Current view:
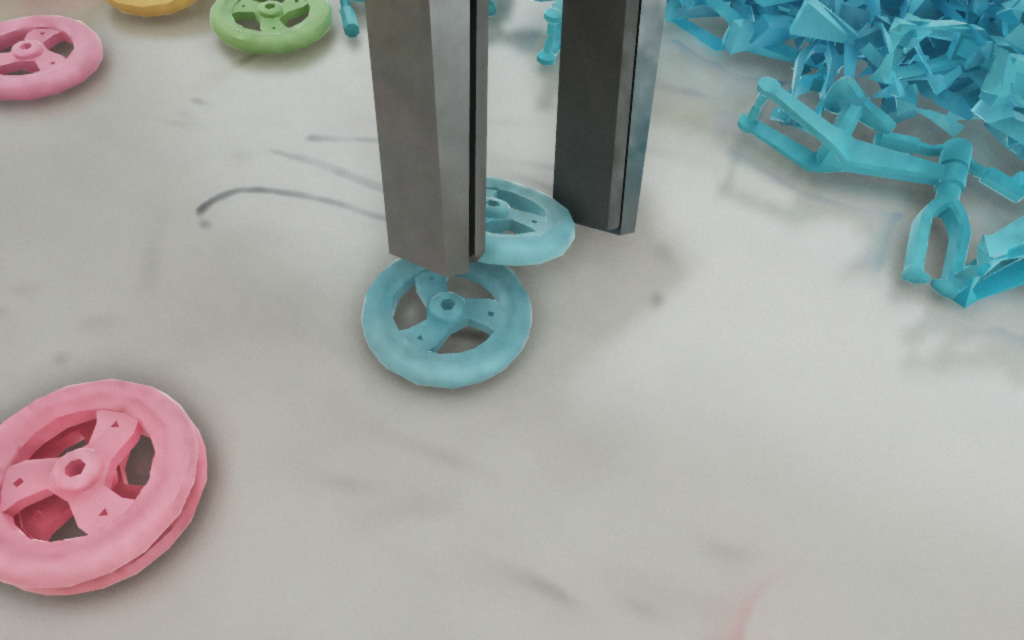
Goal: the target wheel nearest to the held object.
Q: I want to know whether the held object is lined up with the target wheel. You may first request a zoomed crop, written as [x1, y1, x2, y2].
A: [230, 90, 680, 540]
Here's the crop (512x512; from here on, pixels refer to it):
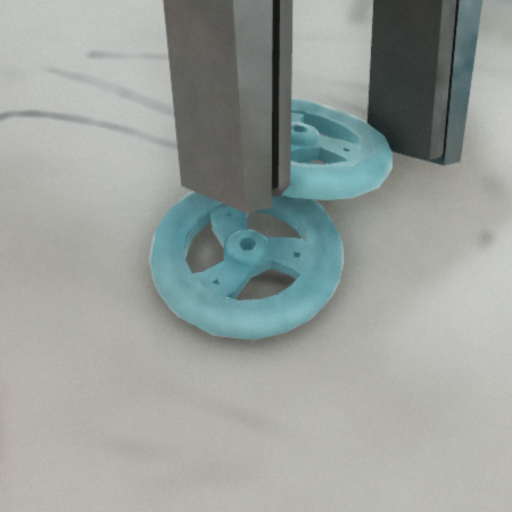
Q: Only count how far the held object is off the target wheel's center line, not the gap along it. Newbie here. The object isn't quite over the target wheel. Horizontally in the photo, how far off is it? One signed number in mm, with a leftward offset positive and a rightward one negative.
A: -7.3 mm
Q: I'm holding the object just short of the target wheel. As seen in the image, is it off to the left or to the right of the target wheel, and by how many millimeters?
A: To the right, 7.3 mm
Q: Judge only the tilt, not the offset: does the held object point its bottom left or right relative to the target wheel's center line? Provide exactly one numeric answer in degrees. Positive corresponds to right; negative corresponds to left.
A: -8
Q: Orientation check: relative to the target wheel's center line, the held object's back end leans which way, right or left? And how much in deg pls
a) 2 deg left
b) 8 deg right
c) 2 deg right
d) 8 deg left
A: b
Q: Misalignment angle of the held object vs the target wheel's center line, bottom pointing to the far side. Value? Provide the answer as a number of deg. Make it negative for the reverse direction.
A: -21
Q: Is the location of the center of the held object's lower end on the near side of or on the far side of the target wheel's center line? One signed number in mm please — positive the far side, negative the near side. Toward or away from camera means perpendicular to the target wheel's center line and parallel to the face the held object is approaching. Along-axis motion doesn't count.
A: 11.5
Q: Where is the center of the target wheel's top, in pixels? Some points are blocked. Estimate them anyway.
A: (246, 244)
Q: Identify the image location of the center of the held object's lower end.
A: (294, 158)
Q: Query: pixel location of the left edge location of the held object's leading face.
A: (198, 143)
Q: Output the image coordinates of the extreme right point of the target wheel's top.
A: (342, 245)
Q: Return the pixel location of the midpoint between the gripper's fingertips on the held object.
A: (330, 166)
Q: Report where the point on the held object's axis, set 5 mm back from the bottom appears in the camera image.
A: (299, 128)
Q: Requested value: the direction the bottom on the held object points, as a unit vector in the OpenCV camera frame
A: [-0.18, 0.83, 0.53]
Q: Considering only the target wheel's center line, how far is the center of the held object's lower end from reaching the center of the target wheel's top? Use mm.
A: 7.5 mm
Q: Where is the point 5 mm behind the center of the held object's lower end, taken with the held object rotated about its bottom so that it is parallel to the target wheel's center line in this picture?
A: (295, 135)
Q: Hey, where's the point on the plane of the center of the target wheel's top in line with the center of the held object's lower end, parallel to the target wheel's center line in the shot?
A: (292, 189)
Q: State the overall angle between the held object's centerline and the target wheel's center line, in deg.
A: 22 deg
